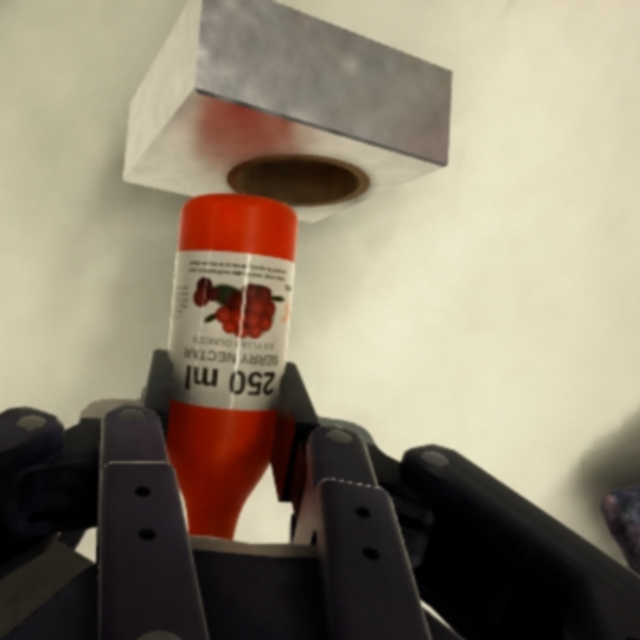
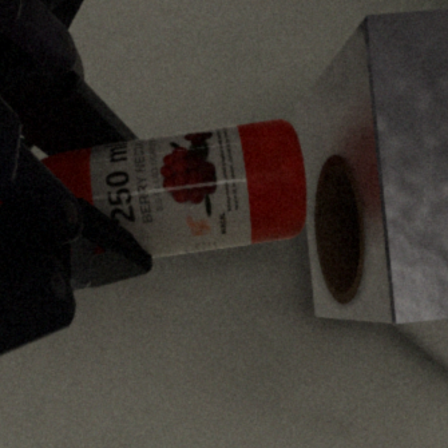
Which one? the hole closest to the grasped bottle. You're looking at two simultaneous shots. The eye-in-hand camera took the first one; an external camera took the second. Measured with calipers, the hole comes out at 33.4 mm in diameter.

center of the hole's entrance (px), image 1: (296, 183)
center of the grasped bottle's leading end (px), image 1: (240, 204)
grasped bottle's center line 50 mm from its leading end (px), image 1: (224, 388)
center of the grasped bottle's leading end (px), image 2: (297, 177)
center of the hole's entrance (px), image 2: (336, 230)
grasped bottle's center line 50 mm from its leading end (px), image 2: (114, 204)
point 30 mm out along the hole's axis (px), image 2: (224, 241)
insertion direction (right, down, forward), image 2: [0.99, -0.10, 0.04]
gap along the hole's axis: 8.3 mm
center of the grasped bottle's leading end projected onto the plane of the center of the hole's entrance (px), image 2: (327, 175)
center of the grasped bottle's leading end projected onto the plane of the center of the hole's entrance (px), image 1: (242, 174)
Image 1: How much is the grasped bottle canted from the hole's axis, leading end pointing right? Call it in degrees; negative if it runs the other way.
1
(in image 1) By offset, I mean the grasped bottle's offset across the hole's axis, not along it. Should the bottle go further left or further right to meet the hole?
right
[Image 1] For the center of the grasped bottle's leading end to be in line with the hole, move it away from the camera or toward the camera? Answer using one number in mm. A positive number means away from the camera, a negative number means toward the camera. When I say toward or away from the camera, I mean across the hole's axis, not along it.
4.3
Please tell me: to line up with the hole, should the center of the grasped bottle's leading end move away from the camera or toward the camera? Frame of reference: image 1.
away
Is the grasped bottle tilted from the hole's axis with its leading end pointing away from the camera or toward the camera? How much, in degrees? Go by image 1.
toward, 6°
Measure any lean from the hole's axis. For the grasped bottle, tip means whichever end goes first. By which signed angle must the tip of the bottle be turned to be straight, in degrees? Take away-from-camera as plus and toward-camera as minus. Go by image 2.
+5°
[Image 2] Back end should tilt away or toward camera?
toward
